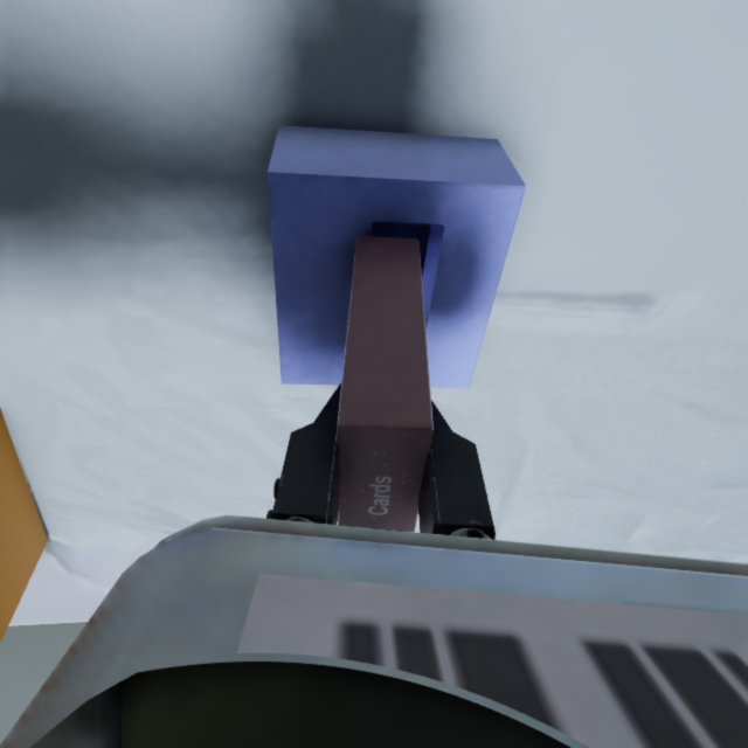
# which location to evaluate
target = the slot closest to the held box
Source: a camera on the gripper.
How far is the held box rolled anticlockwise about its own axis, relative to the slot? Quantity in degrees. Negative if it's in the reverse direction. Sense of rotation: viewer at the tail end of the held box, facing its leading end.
+2
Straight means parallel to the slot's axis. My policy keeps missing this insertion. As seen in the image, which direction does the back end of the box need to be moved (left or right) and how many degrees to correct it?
Right, 4 degrees
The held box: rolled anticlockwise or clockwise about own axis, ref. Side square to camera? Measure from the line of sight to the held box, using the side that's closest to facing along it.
clockwise
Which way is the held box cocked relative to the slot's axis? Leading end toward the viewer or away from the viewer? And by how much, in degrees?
1 degree away
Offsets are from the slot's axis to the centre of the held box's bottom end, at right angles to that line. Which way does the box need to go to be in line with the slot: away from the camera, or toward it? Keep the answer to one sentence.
It needs to go toward the camera.
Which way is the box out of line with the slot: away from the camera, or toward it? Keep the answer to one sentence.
It is out of line away from the camera.
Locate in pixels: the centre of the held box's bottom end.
(383,301)
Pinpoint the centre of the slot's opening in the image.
(399,292)
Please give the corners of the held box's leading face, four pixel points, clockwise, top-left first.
(356,234), (419,238), (405,356), (353,353)
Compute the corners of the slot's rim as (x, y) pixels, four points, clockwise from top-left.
(372,221), (444,224), (422,351), (362,349)
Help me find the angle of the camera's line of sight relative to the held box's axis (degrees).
35
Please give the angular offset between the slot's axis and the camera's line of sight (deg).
35
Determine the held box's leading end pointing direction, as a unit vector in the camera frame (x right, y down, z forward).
[0.03, -0.68, 0.73]
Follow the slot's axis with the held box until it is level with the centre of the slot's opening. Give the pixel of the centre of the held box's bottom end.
(383,299)
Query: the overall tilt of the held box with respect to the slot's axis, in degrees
4
